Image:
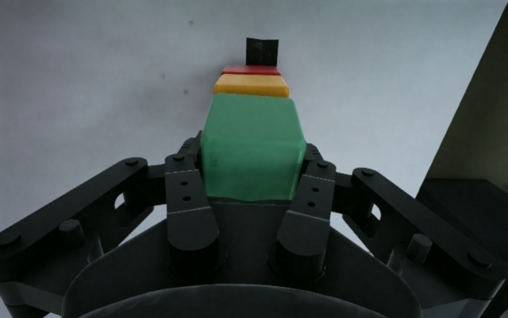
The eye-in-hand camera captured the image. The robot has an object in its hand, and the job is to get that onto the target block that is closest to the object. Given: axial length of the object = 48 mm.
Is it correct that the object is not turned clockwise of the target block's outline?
No
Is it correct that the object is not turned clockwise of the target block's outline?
No
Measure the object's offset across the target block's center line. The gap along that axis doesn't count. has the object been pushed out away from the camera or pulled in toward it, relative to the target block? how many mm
pushed out away from the camera, 2.0 mm
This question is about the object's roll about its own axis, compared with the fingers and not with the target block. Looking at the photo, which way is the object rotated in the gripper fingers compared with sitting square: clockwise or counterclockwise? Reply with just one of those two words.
clockwise
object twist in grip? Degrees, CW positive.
+2°
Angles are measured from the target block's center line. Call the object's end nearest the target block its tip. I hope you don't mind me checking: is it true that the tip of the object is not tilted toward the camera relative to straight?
No
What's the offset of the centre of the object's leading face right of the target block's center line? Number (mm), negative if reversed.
+0.6
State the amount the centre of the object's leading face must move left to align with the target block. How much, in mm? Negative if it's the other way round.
+0.6
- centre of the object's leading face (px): (251,129)
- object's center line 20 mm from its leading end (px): (251,147)
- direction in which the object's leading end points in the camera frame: [0.00, -0.62, 0.78]
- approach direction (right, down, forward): [-0.01, -0.45, 0.89]
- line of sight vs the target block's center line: 19°
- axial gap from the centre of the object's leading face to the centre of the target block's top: 5.9 mm
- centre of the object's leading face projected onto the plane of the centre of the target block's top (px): (251,126)
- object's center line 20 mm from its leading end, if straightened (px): (251,141)
